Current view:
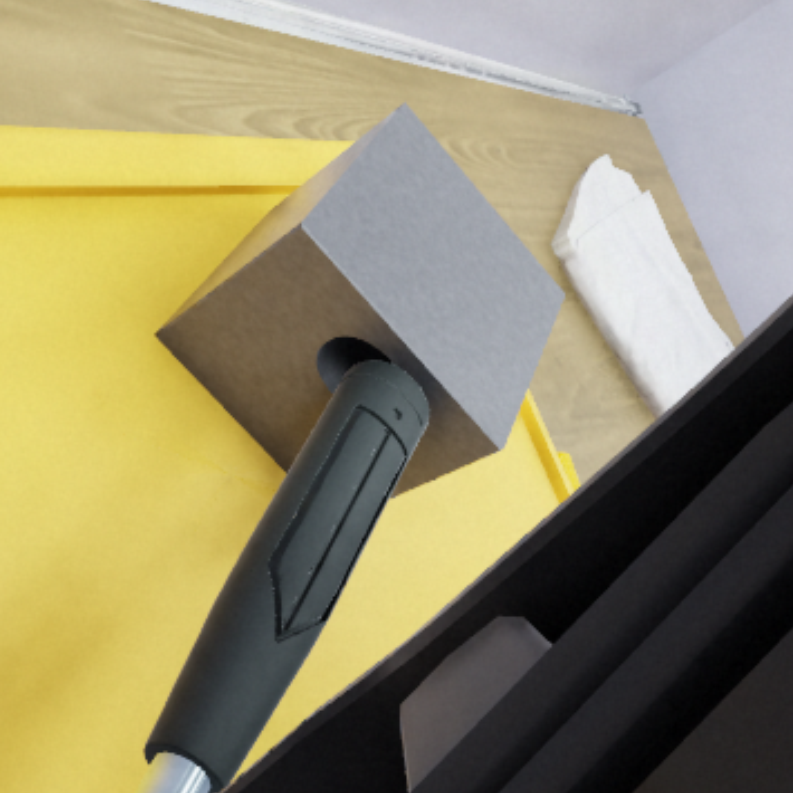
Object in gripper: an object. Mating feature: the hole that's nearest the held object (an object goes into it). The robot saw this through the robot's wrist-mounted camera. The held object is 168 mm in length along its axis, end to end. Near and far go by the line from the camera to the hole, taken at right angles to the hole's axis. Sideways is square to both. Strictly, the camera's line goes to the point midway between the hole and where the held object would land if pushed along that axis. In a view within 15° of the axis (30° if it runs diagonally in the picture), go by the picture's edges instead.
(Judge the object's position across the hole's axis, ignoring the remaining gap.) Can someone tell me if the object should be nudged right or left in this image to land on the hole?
It should be nudged left.
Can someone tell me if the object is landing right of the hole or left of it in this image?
It's landing right of it.
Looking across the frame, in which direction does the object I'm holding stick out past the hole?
To the right.
